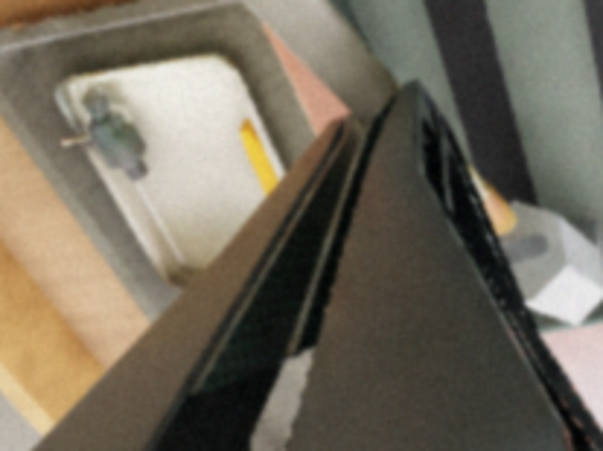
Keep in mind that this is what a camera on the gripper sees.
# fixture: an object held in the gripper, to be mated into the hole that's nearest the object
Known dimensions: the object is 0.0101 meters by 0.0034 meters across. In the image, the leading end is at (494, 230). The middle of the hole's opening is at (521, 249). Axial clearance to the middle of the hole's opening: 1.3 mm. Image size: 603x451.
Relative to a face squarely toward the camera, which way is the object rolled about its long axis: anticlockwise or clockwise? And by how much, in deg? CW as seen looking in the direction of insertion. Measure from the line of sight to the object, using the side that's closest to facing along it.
clockwise, 27°
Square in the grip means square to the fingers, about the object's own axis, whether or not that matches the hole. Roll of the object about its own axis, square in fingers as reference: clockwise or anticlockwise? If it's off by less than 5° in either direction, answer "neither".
neither
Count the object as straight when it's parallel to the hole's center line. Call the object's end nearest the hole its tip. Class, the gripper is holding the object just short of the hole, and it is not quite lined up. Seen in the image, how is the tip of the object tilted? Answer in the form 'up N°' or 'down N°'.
down 12°
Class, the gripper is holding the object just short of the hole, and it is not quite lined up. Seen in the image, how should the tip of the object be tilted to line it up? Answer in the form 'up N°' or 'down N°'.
up 12°
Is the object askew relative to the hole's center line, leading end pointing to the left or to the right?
right
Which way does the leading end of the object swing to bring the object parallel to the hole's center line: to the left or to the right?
left
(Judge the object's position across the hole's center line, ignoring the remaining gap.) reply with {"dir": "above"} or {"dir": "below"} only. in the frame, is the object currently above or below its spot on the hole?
{"dir": "above"}
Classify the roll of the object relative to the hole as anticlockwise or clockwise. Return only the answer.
anticlockwise
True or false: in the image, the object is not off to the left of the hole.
False
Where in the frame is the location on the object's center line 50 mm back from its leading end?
(370, 92)
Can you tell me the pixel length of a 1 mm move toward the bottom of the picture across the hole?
5.4
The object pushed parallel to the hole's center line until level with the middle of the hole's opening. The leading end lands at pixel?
(496, 231)
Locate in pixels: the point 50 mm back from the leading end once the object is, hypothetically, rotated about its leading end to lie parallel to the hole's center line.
(380, 155)
